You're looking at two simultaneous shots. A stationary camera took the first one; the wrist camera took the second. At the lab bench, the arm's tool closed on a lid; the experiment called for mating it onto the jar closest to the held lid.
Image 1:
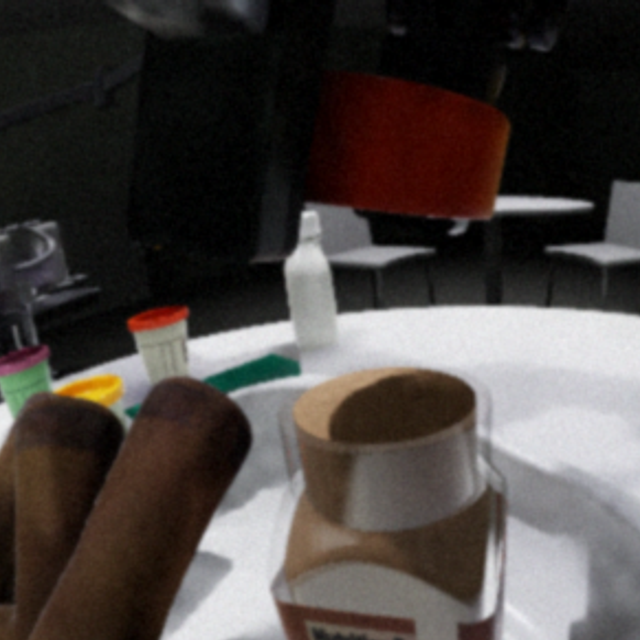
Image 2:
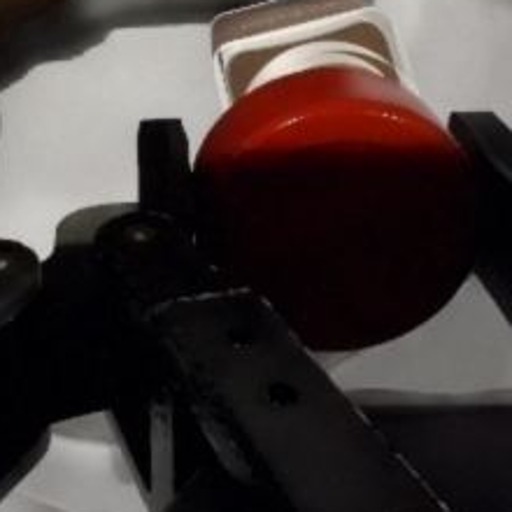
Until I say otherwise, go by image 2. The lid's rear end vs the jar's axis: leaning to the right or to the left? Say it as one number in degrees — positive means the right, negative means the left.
+5
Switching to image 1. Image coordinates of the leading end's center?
(344, 193)
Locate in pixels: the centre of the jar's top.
(383, 398)
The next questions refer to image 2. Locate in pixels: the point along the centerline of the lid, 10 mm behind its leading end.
(334, 219)
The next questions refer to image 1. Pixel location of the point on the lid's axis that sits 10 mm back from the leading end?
(355, 127)
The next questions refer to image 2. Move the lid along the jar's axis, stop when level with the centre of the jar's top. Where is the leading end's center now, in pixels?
(301, 142)
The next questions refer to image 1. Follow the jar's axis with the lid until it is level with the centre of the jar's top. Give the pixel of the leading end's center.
(364, 414)
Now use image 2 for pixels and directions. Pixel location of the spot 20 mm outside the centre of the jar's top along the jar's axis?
(350, 167)
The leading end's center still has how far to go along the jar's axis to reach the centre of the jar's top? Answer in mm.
36 mm
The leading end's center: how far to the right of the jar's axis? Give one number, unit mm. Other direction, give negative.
-7
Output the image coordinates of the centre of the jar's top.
(335, 142)
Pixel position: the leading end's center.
(321, 190)
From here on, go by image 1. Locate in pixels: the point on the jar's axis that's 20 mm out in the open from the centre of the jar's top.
(374, 286)
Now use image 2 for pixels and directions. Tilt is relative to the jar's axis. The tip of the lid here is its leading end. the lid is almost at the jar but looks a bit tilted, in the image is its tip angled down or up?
its tip is angled up.
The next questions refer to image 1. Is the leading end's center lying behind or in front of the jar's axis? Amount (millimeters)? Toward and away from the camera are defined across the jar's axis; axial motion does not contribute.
6 mm in front
